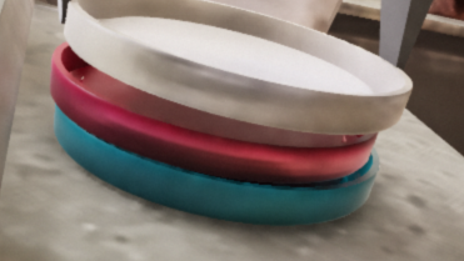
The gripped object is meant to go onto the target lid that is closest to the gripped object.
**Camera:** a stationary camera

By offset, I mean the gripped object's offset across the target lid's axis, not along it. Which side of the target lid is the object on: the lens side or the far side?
the lens side
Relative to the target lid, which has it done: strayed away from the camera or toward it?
toward
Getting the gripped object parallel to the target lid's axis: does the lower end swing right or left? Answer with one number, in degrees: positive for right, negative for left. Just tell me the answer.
+1
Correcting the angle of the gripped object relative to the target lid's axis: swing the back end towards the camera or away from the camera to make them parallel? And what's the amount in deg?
Towards, 1°
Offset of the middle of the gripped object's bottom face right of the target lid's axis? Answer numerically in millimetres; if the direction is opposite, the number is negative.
+2.8
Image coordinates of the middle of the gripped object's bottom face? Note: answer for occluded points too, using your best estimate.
[235, 71]
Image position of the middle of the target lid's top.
[220, 82]
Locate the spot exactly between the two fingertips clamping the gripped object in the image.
[233, 80]
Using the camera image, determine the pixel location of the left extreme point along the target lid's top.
[57, 44]
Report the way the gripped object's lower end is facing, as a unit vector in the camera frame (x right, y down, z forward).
[-0.25, 0.92, 0.30]
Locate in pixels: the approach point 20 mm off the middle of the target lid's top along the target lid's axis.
[238, 4]
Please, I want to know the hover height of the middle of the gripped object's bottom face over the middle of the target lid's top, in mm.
5.4 mm
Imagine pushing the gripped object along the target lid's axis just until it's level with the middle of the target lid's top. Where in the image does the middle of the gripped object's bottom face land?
[230, 92]
